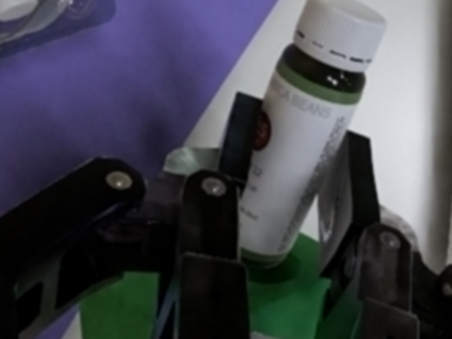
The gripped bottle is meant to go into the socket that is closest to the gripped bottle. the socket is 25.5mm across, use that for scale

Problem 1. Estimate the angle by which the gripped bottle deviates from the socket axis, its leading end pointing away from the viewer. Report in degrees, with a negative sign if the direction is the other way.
9
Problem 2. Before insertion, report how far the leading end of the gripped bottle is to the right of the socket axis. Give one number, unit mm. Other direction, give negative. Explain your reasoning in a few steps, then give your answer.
Leading end at (249, 245), socket at (263, 263)
Gap along the axis ≈ 11.6 mm
Pushed straight in, it lands at (246, 277)
Its miss has a component of 15.8 px to the left
Scale that way ≈ 3.1 px/mm
Offset = 15.8 / 3.1 = 5.1 mm
Answer: -5.1
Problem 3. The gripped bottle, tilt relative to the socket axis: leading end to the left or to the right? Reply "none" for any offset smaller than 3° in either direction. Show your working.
Leading end at (249, 245)
50 mm back along its center line: (309, 104)
If it were straight, that would be at (262, 85)
The difference has a component of 47.6 px to the right
At about 3.67 px/mm, that's 47.6 / 3.67 = 13.0 mm
Its back end leans asin(13.0 / 50) = 15° that way, so its leading end points to the left
Answer: Left
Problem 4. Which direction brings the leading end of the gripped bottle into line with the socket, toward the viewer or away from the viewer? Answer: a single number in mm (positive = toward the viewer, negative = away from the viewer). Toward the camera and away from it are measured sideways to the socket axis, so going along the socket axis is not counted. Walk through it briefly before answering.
Leading end at (249, 245), socket at (263, 263)
Gap along the axis ≈ 11.6 mm
Pushed straight in, it lands at (246, 277)
Its miss has a component of 15.3 px toward the viewer
Scale that way ≈ 1.56 px/mm
Offset = 15.3 / 1.56 = 9.8 mm
Answer: -9.8
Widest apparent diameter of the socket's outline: 77 px
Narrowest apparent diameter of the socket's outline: 38 px
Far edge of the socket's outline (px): (264, 245)
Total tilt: 17°
